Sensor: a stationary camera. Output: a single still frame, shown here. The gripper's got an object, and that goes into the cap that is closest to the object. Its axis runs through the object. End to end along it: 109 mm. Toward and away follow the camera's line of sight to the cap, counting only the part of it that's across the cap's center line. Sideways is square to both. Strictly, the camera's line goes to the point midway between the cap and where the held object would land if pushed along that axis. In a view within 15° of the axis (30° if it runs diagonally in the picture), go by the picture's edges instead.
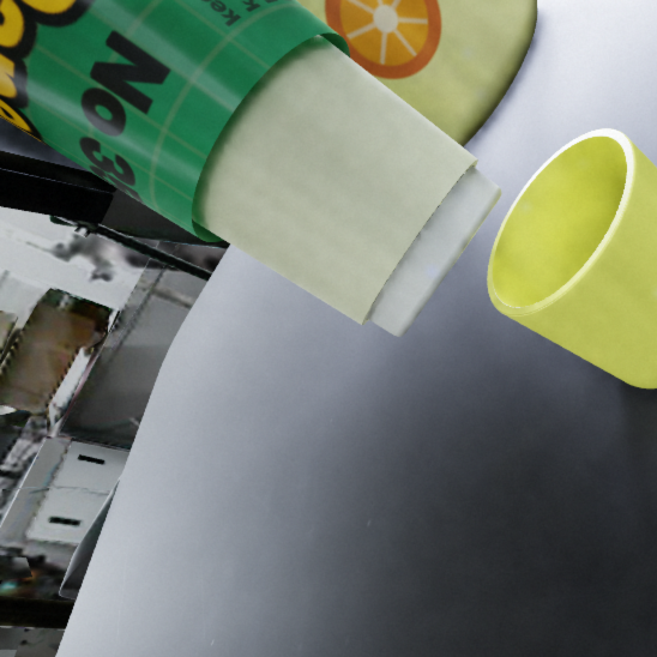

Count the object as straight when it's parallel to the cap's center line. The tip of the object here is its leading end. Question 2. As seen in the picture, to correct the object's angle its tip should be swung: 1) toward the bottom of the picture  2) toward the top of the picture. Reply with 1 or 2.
2
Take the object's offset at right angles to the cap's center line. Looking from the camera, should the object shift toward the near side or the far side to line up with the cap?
Near side
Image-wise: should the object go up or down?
Up
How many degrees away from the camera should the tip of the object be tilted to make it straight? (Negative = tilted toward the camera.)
21°
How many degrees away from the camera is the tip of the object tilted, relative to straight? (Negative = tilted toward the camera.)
-21°
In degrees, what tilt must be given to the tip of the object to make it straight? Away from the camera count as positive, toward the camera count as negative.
+21°
